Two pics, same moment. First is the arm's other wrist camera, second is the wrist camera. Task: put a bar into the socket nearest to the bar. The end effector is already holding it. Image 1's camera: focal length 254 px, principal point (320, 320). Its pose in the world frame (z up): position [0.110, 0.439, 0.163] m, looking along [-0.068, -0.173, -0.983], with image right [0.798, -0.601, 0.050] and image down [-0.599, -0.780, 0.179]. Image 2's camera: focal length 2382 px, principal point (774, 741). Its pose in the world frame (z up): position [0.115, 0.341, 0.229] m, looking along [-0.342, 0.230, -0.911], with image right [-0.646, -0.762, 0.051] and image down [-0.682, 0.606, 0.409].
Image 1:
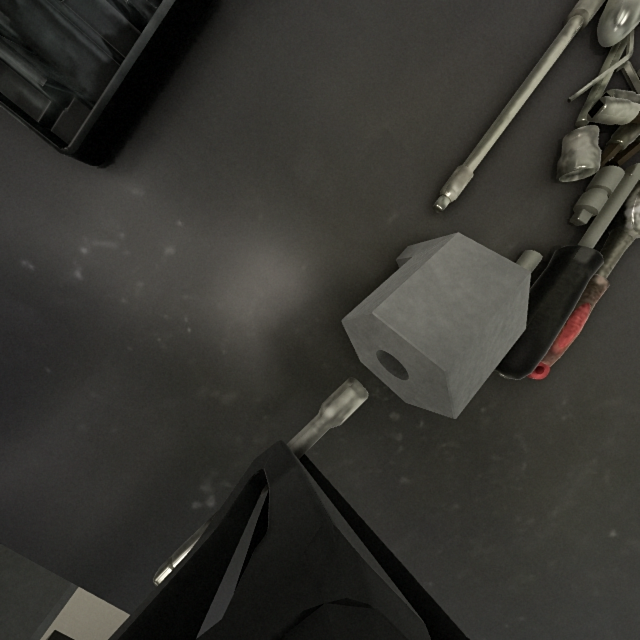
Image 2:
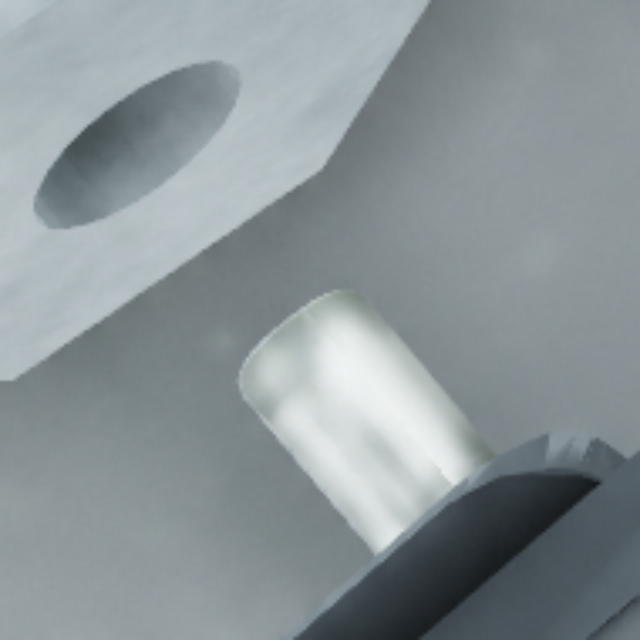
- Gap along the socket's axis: 15 mm
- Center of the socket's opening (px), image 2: (138, 146)
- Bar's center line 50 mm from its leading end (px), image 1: (268, 475)
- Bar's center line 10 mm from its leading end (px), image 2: (383, 440)
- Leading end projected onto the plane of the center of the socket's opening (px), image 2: (159, 164)
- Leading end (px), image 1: (360, 385)

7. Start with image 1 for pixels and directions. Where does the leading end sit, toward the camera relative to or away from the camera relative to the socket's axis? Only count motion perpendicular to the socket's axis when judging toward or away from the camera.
Away

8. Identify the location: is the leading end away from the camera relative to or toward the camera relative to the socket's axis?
Away
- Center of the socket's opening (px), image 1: (391, 365)
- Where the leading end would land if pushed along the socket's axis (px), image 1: (383, 361)
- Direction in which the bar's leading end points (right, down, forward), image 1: [0.74, -0.63, 0.22]
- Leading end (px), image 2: (291, 331)

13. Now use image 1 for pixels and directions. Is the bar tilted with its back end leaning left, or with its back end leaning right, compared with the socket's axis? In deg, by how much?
Left, 1°
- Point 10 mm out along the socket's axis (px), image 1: (376, 381)

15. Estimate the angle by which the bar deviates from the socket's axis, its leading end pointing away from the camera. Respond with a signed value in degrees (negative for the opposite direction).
-4

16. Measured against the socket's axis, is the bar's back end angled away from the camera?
Yes
